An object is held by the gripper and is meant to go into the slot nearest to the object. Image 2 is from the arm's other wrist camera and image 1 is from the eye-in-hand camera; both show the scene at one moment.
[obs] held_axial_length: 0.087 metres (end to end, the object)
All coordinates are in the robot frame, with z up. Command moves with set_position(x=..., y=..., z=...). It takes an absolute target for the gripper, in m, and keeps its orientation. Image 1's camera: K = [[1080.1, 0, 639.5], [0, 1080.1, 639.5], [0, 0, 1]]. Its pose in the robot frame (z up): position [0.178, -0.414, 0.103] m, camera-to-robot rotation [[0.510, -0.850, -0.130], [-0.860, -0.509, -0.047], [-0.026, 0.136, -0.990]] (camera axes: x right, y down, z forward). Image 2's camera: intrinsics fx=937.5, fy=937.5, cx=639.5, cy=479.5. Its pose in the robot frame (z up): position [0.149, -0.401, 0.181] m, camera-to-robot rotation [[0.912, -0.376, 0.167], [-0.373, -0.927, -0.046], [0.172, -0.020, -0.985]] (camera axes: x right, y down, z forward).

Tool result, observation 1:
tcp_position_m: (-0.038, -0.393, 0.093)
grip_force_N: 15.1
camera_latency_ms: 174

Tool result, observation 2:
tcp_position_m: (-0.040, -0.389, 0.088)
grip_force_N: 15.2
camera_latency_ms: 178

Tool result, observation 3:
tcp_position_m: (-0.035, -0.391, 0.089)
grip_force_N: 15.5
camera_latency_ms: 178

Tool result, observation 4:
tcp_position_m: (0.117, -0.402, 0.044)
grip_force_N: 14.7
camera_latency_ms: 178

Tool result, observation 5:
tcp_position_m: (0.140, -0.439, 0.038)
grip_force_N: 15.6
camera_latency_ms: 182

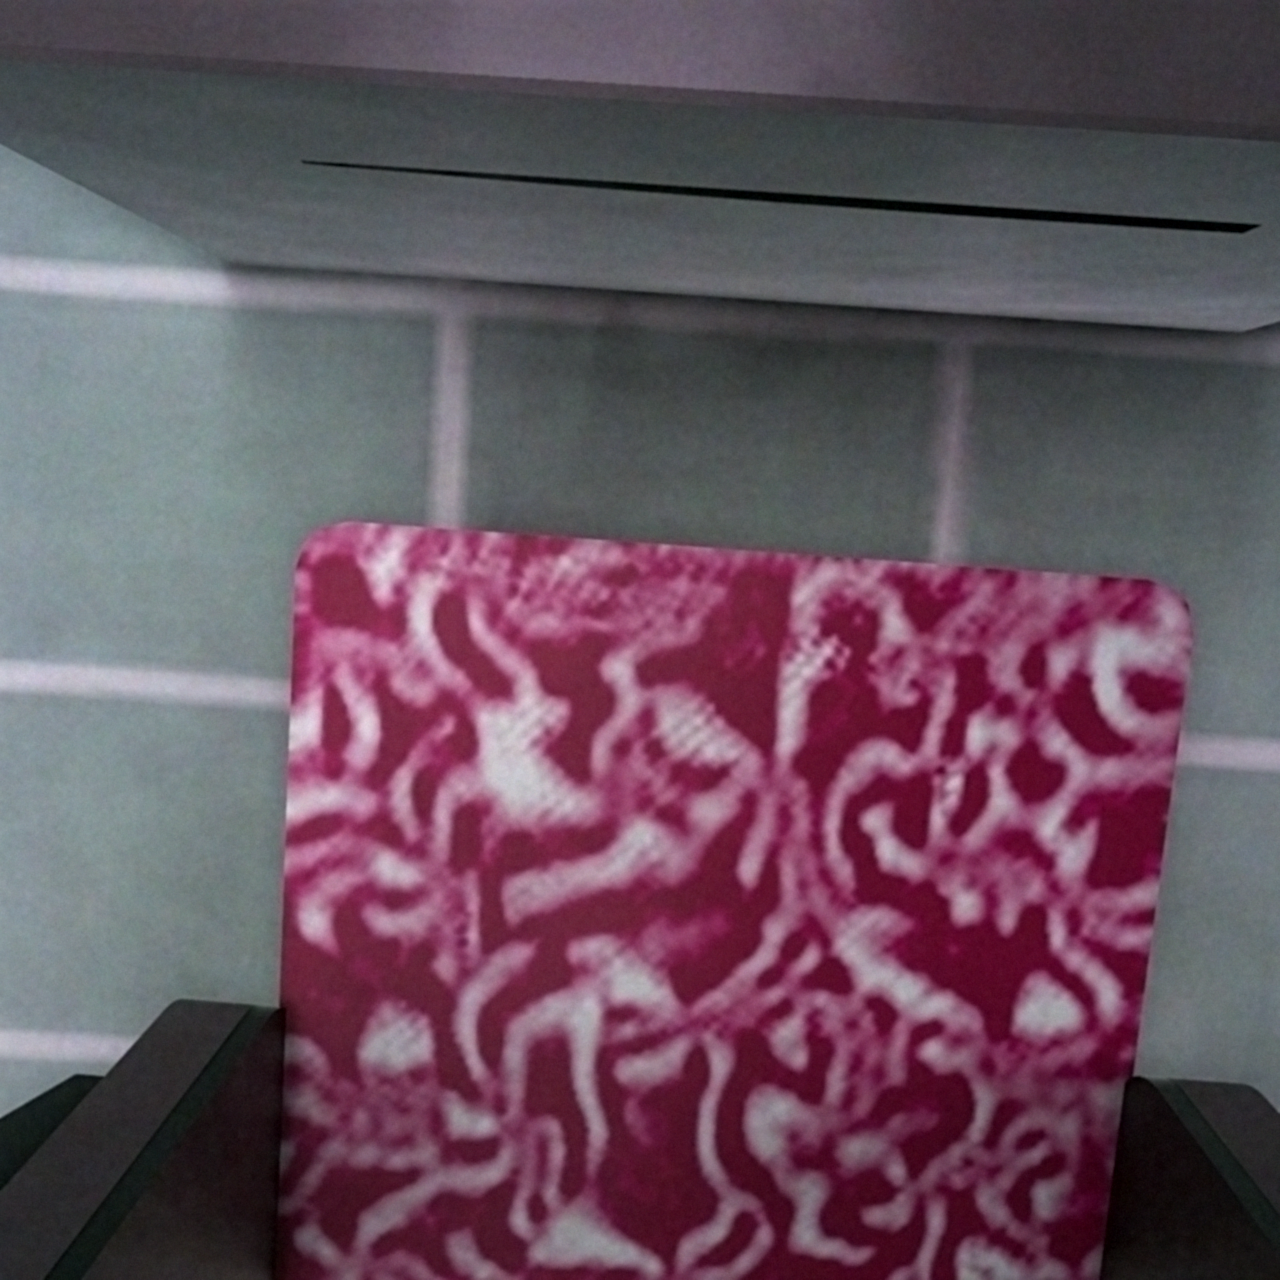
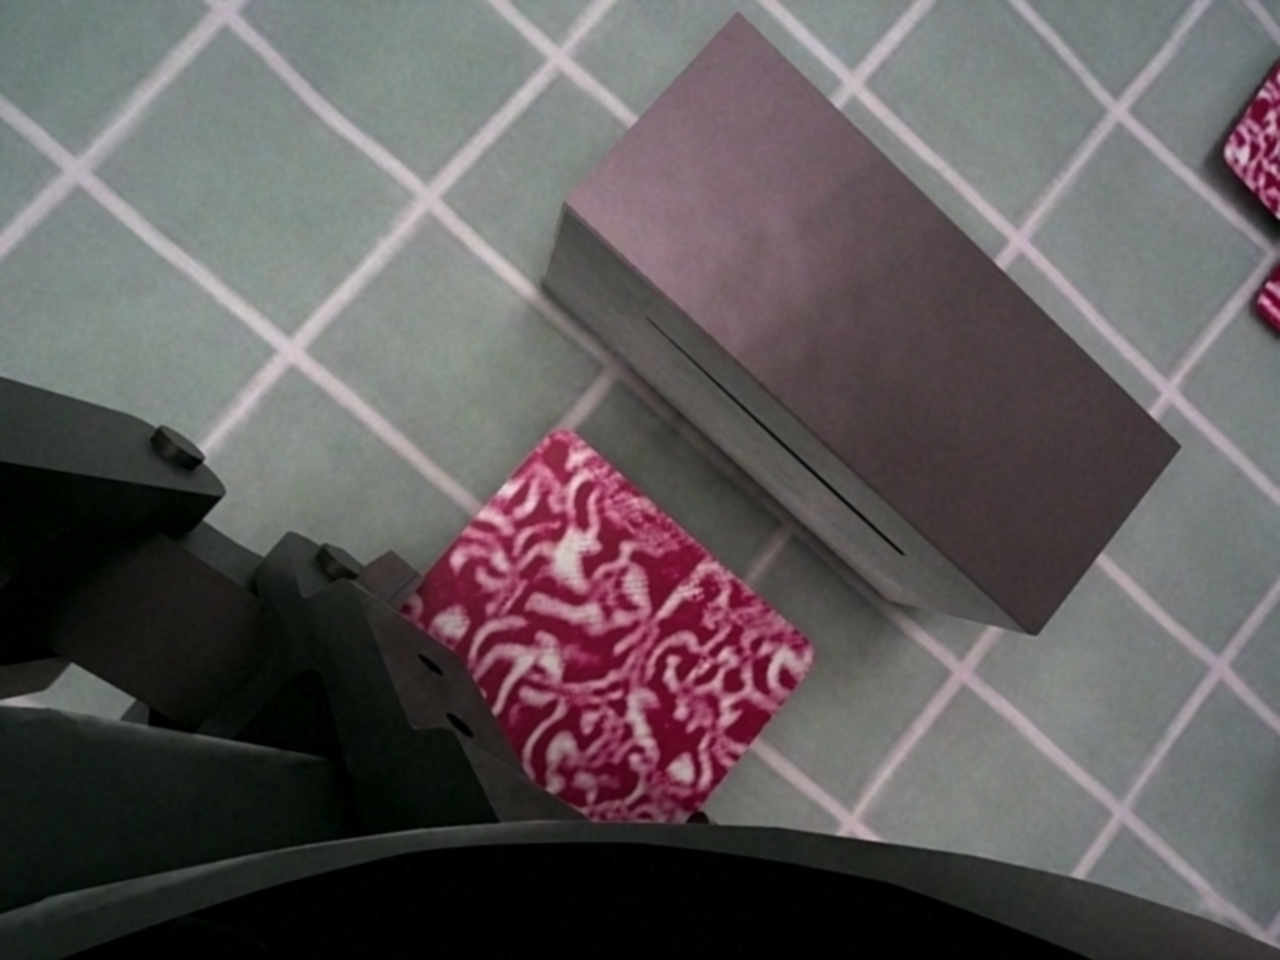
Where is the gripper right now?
(0.140, -0.439, 0.038)

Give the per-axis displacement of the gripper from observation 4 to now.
(0.023, -0.037, -0.006)

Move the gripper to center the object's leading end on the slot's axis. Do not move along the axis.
set_position(x=0.140, y=-0.439, z=0.036)
